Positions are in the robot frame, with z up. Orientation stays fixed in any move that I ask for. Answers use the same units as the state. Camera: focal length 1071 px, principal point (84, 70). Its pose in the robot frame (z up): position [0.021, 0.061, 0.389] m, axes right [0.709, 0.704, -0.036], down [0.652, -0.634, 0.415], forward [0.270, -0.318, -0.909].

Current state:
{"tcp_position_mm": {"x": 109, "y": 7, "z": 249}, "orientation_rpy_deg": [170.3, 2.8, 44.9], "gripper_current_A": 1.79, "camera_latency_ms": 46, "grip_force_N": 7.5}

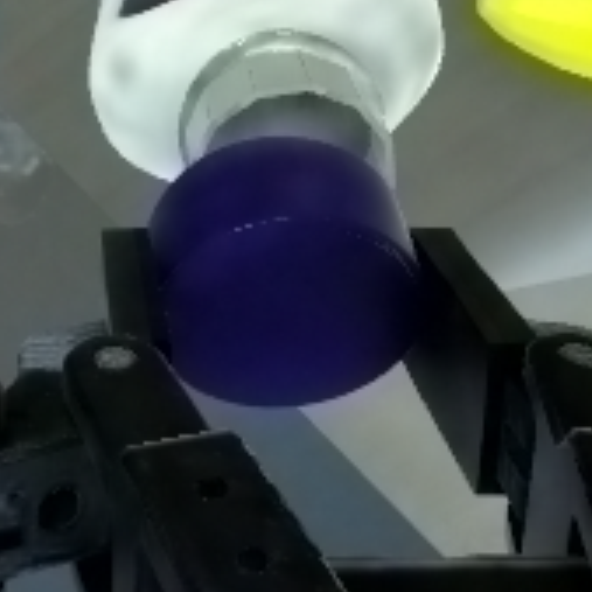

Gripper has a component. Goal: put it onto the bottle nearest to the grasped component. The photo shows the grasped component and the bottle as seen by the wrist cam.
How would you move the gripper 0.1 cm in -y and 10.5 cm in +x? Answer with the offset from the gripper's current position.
{"x": 105, "y": -1, "z": 0}

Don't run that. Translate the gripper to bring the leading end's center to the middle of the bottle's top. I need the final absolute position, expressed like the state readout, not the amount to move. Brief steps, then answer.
Now at {"x": 109, "y": 7, "z": 249}
Move by {"x": 6, "y": 4, "z": -22}
x: 109 + 6 = 115
y: 7 + 4 = 11
z: 249 - 22 = 227
Answer: {"x": 115, "y": 11, "z": 227}
